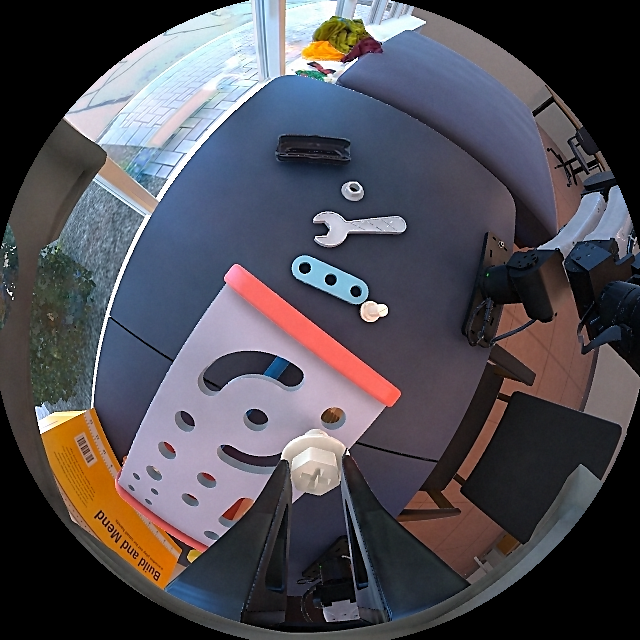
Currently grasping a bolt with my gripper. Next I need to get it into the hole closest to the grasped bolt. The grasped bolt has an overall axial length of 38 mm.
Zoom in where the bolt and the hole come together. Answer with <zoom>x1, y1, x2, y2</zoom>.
<zoom>260, 370, 380, 490</zoom>
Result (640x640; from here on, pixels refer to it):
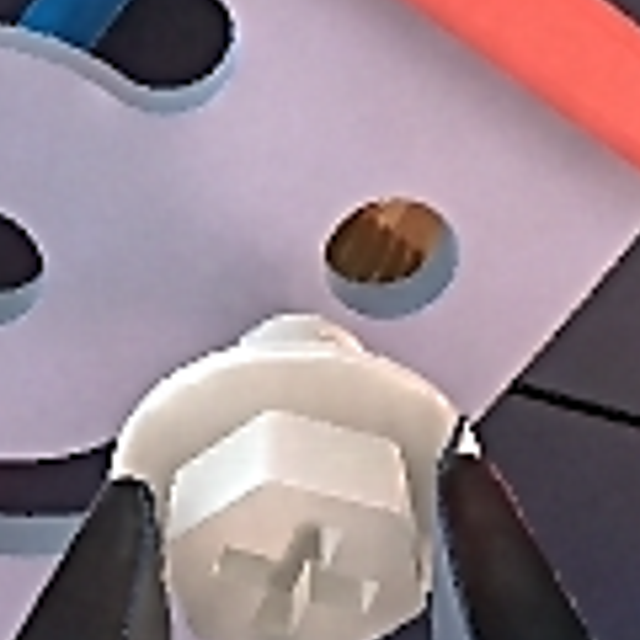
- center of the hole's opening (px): (391, 260)
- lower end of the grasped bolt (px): (295, 359)
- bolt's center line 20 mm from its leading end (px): (293, 462)
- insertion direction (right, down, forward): [-0.10, 0.00, 1.00]
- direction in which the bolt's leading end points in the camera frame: [-0.01, -0.01, 1.00]
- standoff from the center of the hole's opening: 0.91 cm
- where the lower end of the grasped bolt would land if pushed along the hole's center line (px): (289, 321)
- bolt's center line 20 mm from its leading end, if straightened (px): (312, 461)
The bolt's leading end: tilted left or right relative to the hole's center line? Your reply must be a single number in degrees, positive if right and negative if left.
5
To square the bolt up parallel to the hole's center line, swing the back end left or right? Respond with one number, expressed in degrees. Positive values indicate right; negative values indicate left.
5
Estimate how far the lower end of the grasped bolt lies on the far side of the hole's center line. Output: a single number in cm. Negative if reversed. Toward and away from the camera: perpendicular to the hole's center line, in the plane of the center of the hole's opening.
0.47
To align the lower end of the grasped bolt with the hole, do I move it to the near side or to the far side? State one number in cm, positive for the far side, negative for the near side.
-0.47
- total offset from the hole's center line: 1.38 cm
